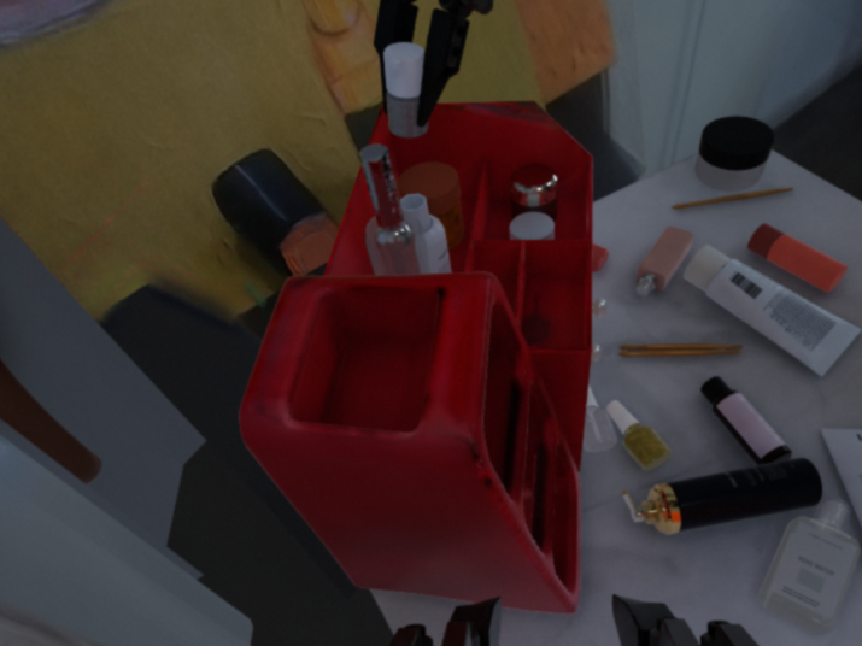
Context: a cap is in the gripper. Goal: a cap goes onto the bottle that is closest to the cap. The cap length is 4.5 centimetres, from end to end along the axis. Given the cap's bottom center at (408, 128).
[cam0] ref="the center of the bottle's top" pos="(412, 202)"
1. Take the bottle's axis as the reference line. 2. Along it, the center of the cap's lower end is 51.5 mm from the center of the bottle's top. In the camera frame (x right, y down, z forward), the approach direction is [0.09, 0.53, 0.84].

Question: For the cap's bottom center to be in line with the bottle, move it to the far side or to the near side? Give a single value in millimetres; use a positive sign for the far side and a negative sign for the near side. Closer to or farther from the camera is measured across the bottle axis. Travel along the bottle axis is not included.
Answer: -0.3

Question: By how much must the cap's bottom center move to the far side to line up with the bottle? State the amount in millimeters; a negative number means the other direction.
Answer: -0.3

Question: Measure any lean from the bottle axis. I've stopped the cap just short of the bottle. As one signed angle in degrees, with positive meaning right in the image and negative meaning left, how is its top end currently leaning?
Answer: 8°
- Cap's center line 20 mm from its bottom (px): (406, 95)
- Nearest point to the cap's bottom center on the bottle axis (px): (397, 130)
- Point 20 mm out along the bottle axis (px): (407, 176)

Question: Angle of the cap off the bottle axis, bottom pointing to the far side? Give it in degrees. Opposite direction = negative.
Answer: -1
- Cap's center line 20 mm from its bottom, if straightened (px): (402, 96)
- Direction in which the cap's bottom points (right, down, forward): [-0.04, 0.58, 0.82]
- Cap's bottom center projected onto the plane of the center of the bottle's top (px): (422, 199)
